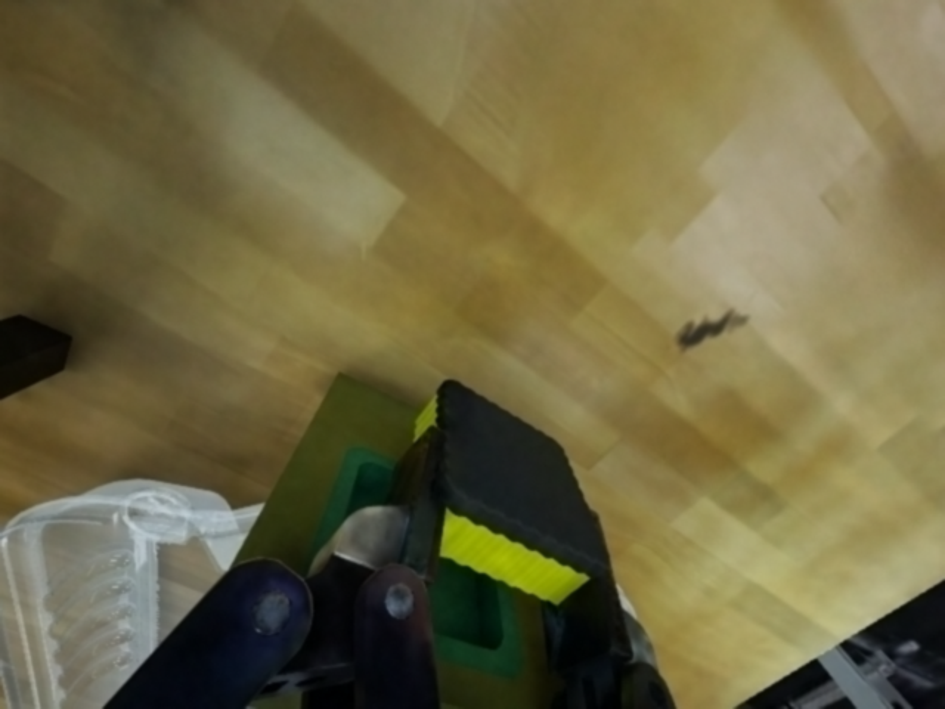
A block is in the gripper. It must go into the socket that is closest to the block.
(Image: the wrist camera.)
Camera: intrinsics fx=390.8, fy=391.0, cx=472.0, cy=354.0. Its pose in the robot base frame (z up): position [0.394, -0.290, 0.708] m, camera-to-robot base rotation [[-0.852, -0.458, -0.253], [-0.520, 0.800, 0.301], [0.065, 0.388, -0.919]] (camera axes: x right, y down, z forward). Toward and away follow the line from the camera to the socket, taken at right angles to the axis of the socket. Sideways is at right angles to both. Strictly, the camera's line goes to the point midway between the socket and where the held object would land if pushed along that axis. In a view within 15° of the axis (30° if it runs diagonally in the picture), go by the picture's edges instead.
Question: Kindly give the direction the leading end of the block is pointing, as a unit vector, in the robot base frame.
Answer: [0.08, 1.00, -0.04]
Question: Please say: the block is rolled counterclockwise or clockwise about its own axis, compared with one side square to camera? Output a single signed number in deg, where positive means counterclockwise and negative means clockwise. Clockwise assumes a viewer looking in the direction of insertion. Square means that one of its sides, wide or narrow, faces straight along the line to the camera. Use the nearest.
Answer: 35
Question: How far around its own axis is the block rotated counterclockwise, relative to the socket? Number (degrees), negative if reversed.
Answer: 1
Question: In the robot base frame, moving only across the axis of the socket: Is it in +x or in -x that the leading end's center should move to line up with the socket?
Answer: +x
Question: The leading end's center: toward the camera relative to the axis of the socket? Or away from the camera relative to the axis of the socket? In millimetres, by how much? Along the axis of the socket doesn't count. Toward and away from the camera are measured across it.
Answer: Away, 4.2 mm
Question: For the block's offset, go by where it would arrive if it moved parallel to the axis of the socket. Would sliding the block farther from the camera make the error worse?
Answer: Yes
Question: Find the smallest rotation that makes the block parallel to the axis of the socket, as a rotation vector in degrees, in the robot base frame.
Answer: [2, 0, 5]
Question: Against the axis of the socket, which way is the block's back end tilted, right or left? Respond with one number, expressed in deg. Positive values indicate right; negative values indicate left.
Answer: 5
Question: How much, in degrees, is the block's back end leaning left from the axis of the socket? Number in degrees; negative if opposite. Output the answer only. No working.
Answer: -5
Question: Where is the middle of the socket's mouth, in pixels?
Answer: [424, 542]
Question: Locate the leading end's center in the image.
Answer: [480, 501]
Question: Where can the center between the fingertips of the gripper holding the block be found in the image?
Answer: [498, 480]
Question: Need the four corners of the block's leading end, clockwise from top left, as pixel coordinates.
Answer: [414, 415], [528, 477], [565, 612], [400, 542]
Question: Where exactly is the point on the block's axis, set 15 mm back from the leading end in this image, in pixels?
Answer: [511, 469]
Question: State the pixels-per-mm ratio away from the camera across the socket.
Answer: 2.3
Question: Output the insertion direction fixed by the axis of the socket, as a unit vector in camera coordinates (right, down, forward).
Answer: [-0.52, 0.80, 0.30]
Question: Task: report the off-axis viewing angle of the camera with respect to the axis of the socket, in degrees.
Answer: 48°
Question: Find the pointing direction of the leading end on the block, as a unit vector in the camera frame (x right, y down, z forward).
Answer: [-0.59, 0.74, 0.31]
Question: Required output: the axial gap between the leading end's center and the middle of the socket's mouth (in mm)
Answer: 22.0 mm
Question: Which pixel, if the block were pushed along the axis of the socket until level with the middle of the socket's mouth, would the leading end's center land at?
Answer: [444, 548]
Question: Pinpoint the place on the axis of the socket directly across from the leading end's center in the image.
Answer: [459, 494]
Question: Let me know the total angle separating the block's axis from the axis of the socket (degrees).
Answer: 5°
